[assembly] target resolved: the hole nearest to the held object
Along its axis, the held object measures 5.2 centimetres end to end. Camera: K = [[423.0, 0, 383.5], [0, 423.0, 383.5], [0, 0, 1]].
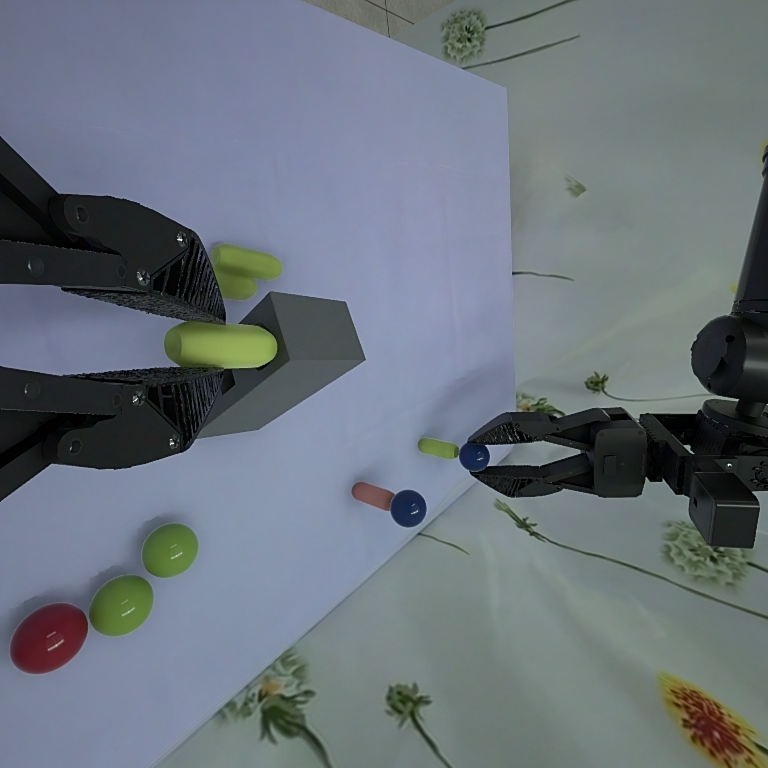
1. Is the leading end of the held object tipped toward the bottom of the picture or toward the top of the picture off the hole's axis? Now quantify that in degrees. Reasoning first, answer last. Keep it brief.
Leading end at [268, 347]
50 mm back along its center line: [177, 344]
If it were straight, that would be at [167, 344]
The difference has a component of 0.4 px toward the top of the picture
At about 2.38 px/mm, that's 0.4 / 2.38 = 0.2 mm
Its back end leans asin(0.2 / 50) = 0° that way
So: 0°
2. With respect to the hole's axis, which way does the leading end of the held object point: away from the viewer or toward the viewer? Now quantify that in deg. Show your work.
If it were straight, the held object would be seen about 56° from end-on
It's seen about 47° from end-on
Its back end leans 56 - 47 = 9° toward the viewer, so its leading end points away from the viewer
So: Away, 9°
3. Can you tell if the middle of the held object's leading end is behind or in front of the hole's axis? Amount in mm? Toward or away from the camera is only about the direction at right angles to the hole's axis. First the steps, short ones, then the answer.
Leading end at [268, 347], hole at [259, 346]
Gap along the axis ≈ 1.0 mm
Pushed straight in, it lands at [270, 347]
Its miss has a component of 10.8 px toward the viewer
Scale that way ≈ 1.09 px/mm
Offset = 10.8 / 1.09 = 9.9 mm
So: In front, 9.9 mm
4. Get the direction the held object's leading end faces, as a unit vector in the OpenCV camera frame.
[0.52, -0.05, 0.85]
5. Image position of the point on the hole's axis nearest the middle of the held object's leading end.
[257, 346]
